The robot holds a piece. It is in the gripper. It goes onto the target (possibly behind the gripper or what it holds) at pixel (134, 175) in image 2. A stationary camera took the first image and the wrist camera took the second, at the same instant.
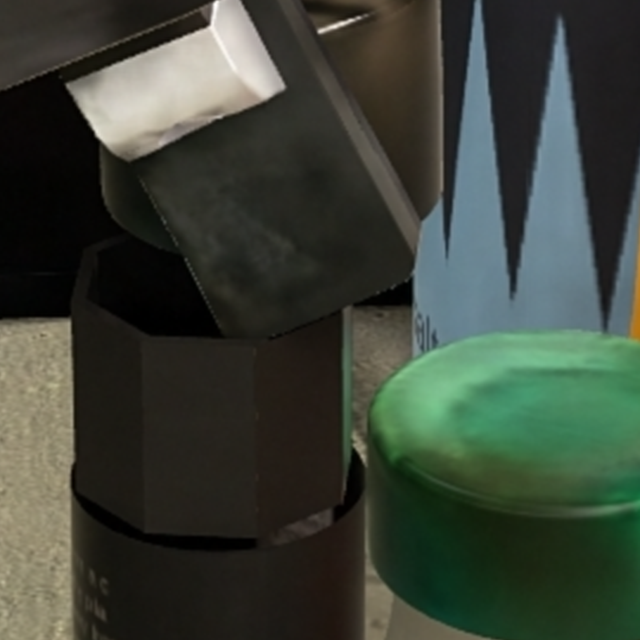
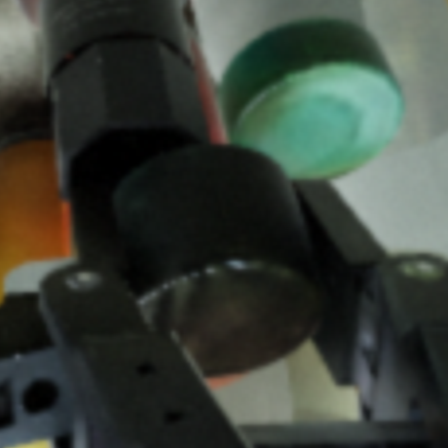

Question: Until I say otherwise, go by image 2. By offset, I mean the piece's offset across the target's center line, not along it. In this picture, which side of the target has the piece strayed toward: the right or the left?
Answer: It has strayed toward the right.
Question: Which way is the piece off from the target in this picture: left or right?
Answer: right
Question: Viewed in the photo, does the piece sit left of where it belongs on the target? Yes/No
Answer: No
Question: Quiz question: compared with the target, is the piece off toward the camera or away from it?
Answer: Away from it
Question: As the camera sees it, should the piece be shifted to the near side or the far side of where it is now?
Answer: the near side
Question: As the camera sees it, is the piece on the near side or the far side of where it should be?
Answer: the far side
